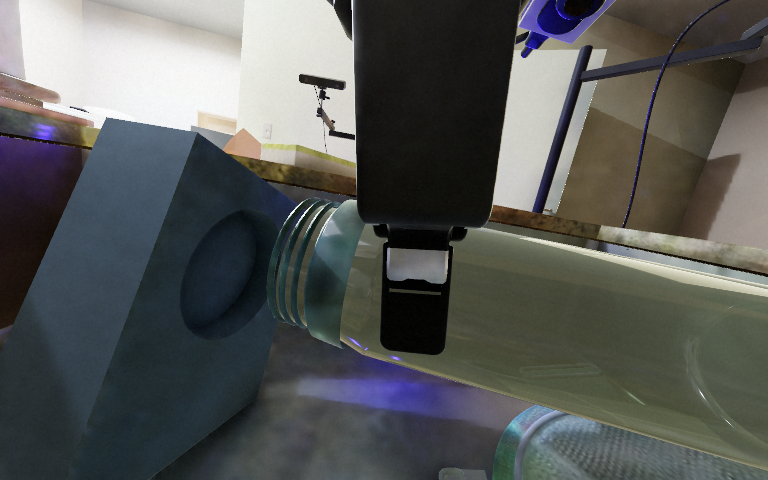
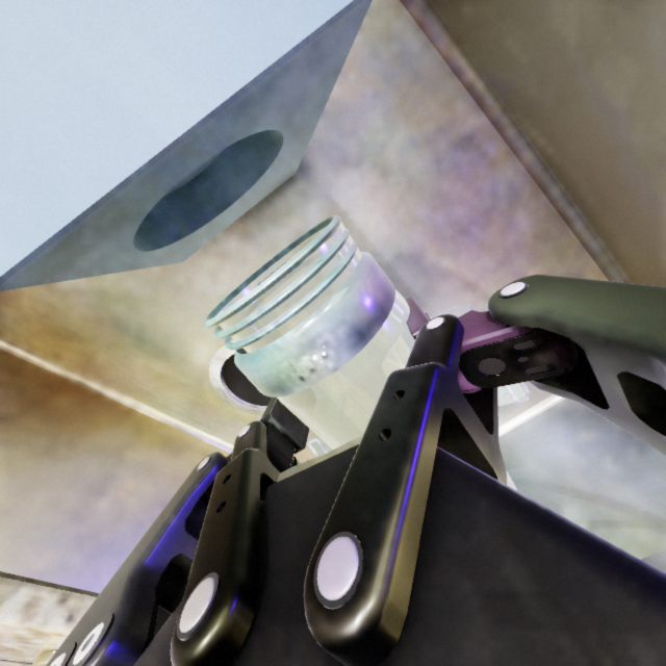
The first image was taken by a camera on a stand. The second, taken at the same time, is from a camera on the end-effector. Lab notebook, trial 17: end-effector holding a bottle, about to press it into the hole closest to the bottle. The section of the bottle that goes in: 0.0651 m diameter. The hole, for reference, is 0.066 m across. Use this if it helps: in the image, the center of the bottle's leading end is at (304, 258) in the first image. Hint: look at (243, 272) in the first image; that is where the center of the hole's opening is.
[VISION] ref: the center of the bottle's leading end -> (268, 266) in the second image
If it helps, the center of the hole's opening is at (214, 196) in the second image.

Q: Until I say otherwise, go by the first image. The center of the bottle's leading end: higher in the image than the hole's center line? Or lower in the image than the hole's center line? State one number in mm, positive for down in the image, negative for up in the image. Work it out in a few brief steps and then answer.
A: Leading end at (304, 258), hole at (243, 272)
Gap along the axis ≈ 30.3 mm
Pushed straight in, it lands at (251, 246)
Its miss has a component of 27.7 px up in the image
Scale that way ≈ 1.98 px/mm
Offset = 27.7 / 1.98 = 14.0 mm
=> -14.0
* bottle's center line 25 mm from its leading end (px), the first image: (352, 269)
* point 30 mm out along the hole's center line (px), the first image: (297, 285)
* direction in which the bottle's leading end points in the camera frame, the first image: [-0.97, -0.21, 0.13]
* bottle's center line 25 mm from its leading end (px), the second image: (309, 316)
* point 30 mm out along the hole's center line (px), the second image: (268, 263)
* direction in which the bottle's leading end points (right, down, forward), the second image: [-0.57, -0.71, -0.41]
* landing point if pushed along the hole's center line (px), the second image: (205, 189)
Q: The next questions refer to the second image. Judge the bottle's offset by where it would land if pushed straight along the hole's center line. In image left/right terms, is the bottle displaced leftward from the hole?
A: Yes
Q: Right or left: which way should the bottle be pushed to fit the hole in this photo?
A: It should be pushed to the right.
